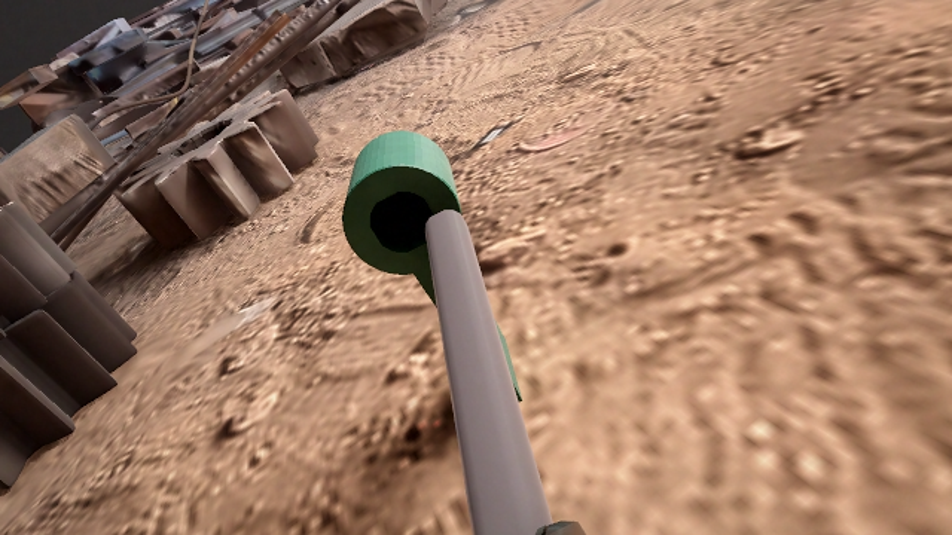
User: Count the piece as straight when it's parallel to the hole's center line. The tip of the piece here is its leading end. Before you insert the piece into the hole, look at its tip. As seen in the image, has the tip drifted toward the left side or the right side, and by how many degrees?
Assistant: The left side, 2 degrees
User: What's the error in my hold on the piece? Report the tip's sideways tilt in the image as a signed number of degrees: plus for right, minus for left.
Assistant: -2°
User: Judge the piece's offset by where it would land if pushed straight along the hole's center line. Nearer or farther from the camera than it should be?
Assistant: nearer
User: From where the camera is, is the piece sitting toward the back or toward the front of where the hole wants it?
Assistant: front
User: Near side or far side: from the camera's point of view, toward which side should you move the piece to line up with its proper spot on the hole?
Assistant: Far side
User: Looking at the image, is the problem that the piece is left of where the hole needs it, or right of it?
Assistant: It's right of it.
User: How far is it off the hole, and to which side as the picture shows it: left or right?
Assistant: 10.2 mm to the right
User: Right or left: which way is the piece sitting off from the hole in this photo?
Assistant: right
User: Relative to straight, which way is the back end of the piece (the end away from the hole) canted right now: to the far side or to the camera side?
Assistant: Far side
